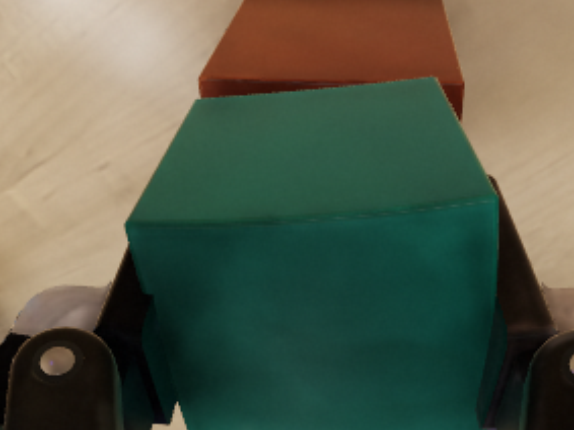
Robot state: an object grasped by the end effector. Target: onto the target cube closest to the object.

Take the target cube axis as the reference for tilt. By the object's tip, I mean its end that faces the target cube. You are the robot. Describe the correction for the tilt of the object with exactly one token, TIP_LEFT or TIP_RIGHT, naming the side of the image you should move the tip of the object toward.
TIP_RIGHT

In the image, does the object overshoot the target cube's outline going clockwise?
No.

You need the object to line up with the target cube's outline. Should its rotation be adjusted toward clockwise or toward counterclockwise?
It should be adjusted toward clockwise.

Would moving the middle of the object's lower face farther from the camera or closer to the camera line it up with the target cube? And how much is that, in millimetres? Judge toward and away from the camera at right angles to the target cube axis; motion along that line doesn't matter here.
Farther, 2.6 mm

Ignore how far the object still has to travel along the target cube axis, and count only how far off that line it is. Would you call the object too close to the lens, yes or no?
Yes

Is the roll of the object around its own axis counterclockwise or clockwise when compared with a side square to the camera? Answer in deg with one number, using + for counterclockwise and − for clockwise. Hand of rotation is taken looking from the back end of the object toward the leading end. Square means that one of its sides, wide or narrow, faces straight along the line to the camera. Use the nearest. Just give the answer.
7

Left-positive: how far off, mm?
0.6 mm

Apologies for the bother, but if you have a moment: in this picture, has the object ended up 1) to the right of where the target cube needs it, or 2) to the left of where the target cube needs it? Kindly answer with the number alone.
2

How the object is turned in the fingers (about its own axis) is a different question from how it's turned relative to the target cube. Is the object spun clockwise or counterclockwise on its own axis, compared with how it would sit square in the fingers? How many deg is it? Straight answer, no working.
Counterclockwise, 5 deg

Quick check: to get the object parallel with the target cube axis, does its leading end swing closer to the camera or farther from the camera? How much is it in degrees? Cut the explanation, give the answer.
Closer, 9 deg

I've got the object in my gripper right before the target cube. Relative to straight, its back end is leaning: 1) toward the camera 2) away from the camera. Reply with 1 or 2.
1
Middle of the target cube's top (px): (330, 190)
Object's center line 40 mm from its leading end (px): (323, 333)
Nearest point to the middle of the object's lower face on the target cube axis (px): (328, 205)
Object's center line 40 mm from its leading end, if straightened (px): (301, 361)
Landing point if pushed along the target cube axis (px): (329, 179)
